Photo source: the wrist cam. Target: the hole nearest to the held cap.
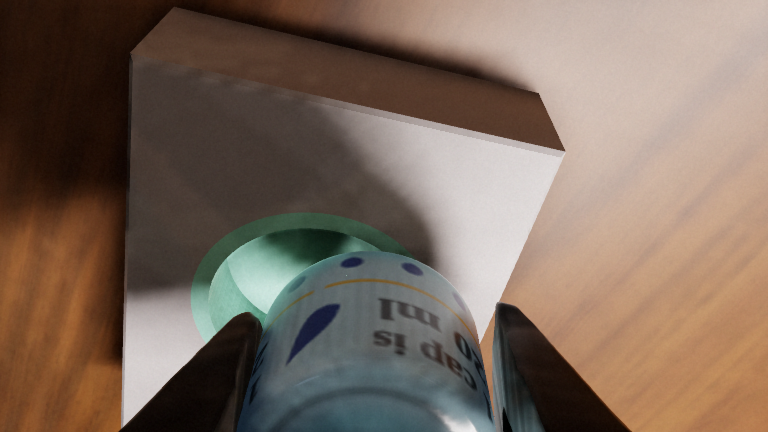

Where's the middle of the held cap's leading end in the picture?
x=369, y=345

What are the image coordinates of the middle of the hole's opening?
x=313, y=314

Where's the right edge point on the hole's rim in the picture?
x=417, y=323

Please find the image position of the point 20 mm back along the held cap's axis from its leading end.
x=367, y=425

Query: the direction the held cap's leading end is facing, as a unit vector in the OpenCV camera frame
[0.00, -0.33, 0.94]

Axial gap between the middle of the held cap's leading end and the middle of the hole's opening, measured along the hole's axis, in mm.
11.2 mm

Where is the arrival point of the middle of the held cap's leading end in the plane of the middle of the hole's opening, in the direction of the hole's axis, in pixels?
x=371, y=299

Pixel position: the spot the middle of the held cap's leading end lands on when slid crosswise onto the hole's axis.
x=306, y=361

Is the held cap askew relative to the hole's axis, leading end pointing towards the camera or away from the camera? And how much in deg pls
away, 14.5°

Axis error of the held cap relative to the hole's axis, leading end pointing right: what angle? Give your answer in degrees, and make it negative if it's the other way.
+0.7

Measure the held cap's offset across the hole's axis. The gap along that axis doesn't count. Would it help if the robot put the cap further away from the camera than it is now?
Yes

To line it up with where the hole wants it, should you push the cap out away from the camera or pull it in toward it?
Push out
